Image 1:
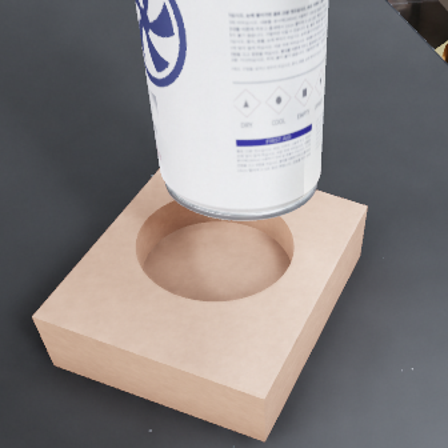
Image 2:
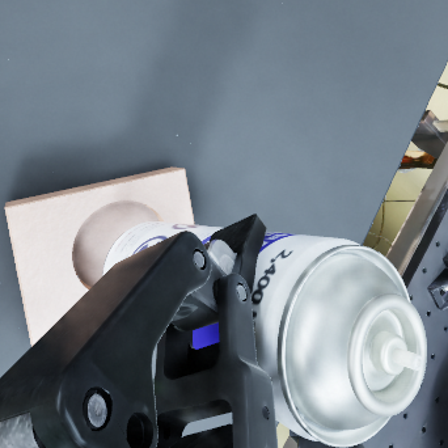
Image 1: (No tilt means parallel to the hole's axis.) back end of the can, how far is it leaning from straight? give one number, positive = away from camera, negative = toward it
+8.9°
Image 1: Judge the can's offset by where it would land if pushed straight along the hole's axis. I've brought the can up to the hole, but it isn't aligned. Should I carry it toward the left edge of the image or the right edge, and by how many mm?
The left edge, 12 mm
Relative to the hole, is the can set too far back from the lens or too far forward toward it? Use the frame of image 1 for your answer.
Too far back from the lens, 3 mm.
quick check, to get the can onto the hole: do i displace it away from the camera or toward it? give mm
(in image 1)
toward the camera, 3 mm
